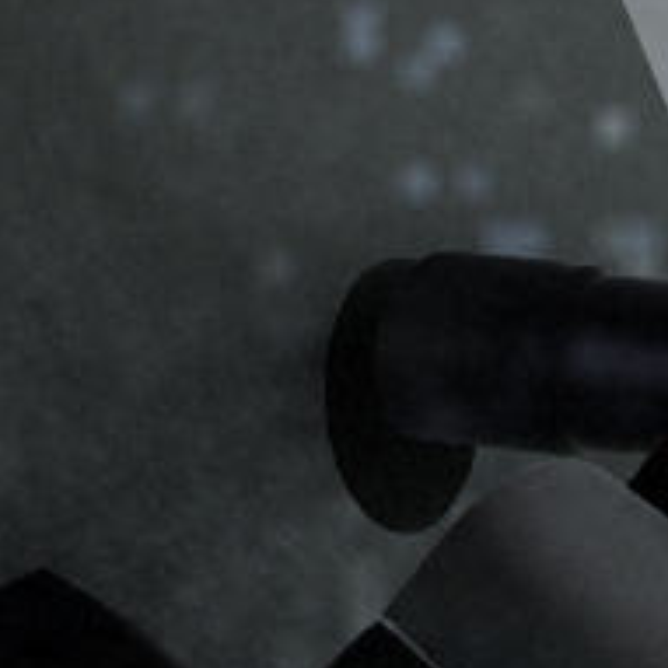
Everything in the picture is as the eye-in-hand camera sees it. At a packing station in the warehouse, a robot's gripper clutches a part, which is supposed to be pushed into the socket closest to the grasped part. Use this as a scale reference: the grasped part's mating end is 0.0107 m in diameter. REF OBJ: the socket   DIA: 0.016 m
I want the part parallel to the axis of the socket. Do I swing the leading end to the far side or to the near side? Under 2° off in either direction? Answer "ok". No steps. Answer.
ok

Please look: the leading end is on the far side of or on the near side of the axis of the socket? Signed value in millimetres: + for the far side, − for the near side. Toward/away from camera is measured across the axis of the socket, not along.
-2

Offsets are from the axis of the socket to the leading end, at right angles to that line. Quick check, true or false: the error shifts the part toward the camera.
True

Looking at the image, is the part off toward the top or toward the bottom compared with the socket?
It's off toward the top of the image.

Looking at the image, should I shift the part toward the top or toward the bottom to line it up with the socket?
Shift it toward the bottom of the image.

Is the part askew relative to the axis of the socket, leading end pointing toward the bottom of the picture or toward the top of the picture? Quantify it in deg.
13° up
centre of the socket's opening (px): (406, 392)
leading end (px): (426, 342)
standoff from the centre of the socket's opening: 3 mm
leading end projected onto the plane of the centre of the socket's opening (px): (386, 349)
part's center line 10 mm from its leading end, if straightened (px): (568, 315)
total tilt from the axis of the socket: 13°
